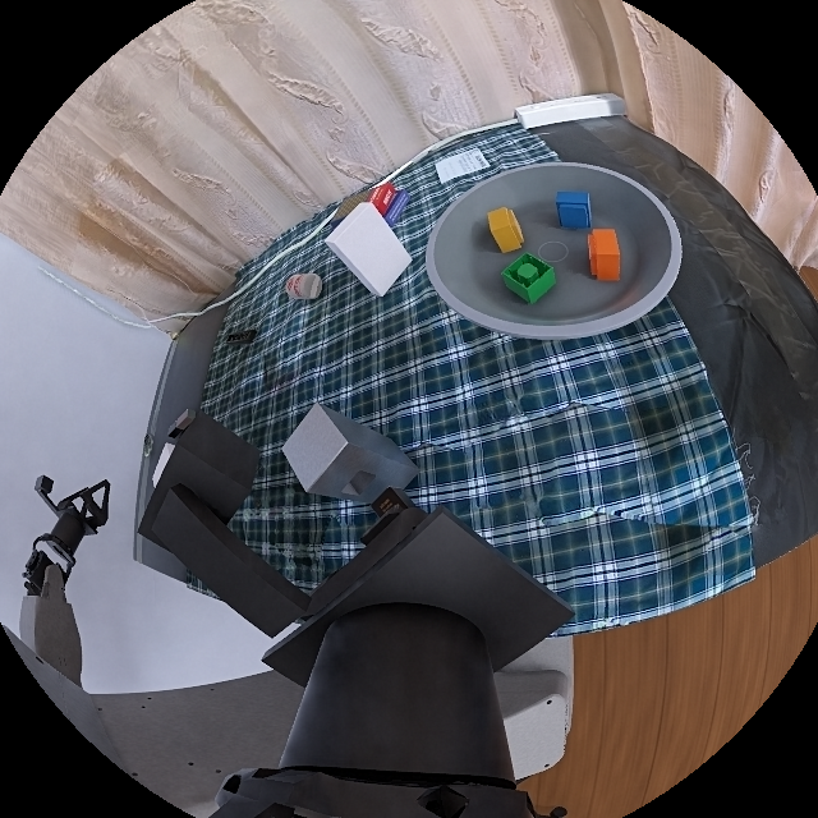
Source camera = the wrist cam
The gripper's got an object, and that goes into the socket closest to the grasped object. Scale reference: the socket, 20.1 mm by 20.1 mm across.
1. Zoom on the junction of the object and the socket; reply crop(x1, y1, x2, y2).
crop(330, 420, 460, 550)
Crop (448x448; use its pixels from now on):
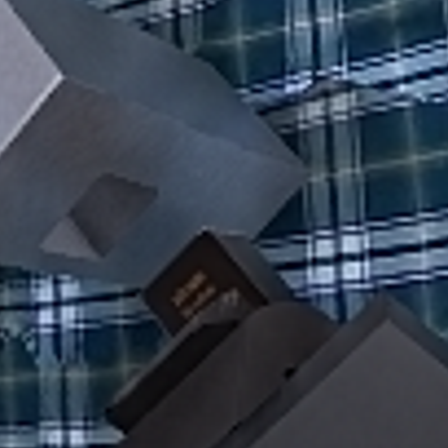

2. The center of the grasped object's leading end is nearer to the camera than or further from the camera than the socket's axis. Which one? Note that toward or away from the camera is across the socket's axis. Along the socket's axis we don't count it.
Further

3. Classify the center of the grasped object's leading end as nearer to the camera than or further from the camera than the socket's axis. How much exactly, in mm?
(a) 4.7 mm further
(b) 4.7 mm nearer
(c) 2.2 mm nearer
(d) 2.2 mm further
a

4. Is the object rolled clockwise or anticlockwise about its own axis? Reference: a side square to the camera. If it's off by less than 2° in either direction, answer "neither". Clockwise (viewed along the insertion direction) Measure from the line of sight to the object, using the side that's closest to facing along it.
Anticlockwise

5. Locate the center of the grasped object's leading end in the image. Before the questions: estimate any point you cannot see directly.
(189, 261)

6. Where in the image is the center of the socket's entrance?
(101, 219)

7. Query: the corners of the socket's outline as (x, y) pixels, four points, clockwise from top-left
(102, 171), (162, 190), (100, 261), (36, 248)

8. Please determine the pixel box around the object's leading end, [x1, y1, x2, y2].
[132, 224, 244, 294]

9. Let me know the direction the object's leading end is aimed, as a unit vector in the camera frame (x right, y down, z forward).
[-0.62, -0.63, 0.47]

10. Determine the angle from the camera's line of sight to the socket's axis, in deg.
59°

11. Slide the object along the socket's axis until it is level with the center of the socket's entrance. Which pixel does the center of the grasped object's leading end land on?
(142, 202)

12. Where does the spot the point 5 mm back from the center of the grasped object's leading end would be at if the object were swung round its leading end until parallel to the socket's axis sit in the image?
(205, 280)
